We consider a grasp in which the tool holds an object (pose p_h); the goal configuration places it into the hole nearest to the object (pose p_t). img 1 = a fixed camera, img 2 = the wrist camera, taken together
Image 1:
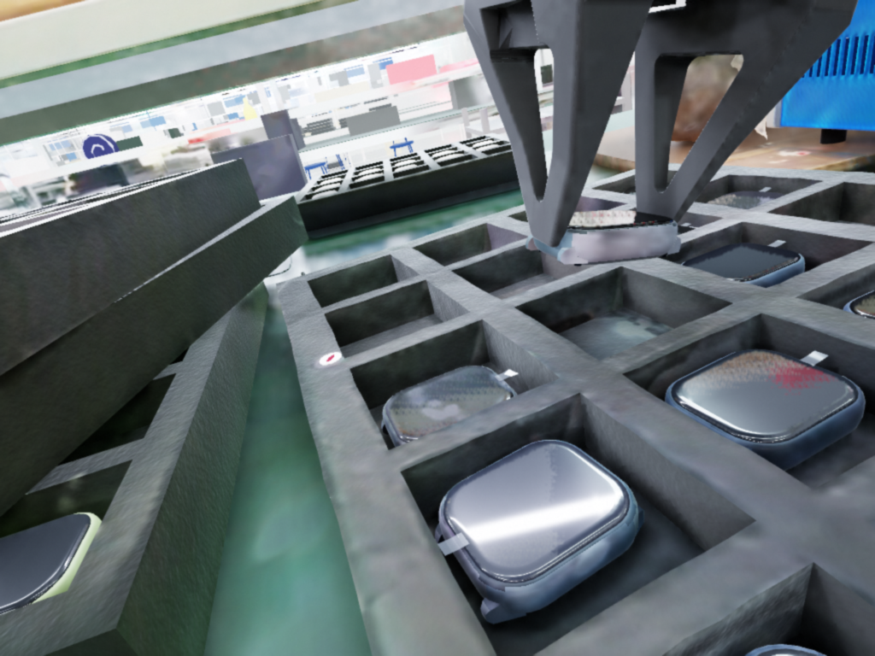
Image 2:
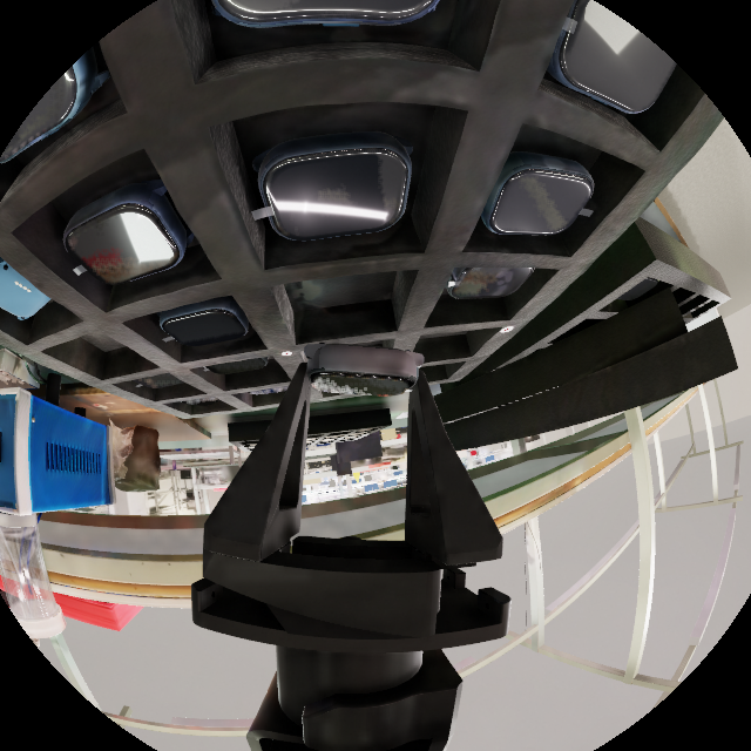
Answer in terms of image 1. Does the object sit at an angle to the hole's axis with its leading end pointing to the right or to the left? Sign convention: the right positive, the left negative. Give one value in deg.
-9
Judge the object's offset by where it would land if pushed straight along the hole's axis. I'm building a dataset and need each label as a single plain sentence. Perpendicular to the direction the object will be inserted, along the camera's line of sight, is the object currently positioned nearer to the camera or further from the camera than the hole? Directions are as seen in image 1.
It is positioned nearer to the camera.
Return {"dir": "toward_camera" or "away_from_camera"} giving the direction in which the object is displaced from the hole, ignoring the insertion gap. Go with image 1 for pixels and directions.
{"dir": "toward_camera"}
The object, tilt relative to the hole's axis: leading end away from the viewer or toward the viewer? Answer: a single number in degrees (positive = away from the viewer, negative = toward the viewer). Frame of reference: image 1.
-8
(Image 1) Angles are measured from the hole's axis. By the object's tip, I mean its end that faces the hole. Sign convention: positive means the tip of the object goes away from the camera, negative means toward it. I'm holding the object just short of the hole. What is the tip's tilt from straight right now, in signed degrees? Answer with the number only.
-8
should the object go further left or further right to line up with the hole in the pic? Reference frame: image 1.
further right
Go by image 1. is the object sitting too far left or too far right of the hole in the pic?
too far left
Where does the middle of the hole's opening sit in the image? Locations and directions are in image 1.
[612, 305]
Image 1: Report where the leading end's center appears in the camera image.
[599, 255]
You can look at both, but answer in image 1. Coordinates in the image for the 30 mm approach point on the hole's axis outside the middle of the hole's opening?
[607, 232]
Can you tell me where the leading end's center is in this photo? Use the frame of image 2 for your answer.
[362, 355]
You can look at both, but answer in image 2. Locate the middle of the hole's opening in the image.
[345, 312]
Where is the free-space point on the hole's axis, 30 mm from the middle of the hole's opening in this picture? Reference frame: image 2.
[354, 373]
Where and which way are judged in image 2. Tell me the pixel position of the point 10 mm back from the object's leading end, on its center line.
[361, 377]
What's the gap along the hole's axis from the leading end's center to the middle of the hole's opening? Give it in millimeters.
22.4 mm
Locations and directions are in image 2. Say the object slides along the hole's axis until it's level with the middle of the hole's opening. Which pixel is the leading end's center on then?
[355, 310]
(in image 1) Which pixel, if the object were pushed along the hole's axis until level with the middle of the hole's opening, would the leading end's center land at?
[603, 309]
